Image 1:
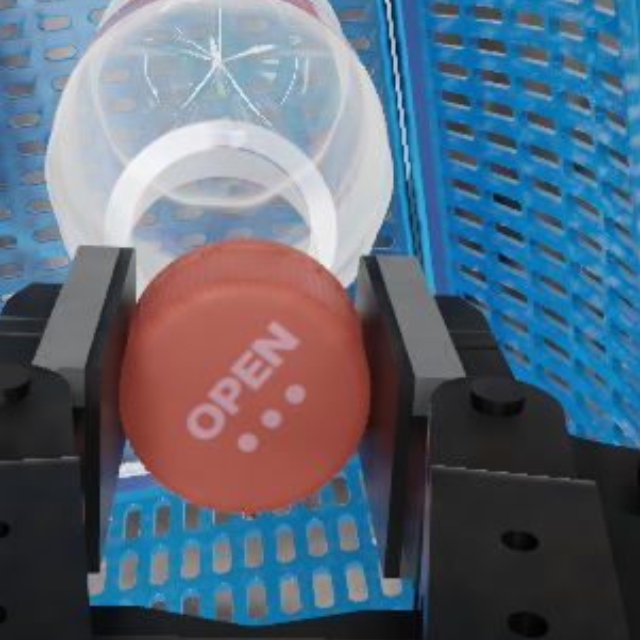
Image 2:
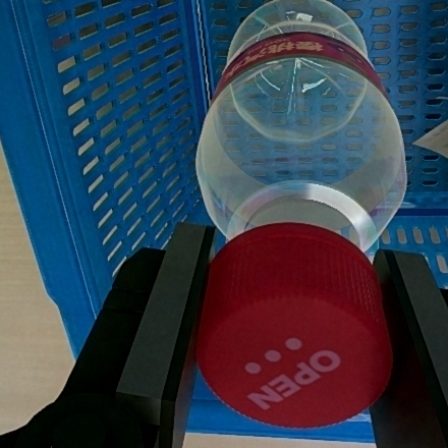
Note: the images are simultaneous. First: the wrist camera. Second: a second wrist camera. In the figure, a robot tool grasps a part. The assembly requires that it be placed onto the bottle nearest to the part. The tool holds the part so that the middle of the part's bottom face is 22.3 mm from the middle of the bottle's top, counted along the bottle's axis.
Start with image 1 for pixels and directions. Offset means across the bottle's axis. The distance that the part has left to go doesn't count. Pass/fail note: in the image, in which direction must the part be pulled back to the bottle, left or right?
Left
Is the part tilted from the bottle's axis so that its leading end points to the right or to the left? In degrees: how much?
1 degree right
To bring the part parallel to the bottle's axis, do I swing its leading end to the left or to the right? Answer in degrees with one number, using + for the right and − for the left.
-1
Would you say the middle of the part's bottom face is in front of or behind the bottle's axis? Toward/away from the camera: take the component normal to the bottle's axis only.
behind
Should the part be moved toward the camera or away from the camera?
toward the camera
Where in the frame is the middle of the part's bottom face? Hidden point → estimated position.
[244, 351]
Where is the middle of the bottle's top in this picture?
[221, 236]
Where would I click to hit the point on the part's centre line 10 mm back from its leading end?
[245, 384]
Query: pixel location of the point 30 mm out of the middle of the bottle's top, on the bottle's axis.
[221, 316]
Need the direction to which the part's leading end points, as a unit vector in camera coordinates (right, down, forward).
[-0.05, -0.21, 0.98]
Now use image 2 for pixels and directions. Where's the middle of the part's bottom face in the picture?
[290, 292]
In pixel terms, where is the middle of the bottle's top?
[300, 249]
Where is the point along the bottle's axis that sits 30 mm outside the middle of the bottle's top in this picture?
[303, 365]
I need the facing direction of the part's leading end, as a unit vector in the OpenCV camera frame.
[0.12, -0.42, 0.90]
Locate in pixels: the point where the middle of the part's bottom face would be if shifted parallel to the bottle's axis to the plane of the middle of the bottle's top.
[290, 217]
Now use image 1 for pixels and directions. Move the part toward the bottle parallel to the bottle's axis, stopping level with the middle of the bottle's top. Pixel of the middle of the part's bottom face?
[241, 289]
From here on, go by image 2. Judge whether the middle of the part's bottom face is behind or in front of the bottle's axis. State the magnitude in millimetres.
7.8 mm in front
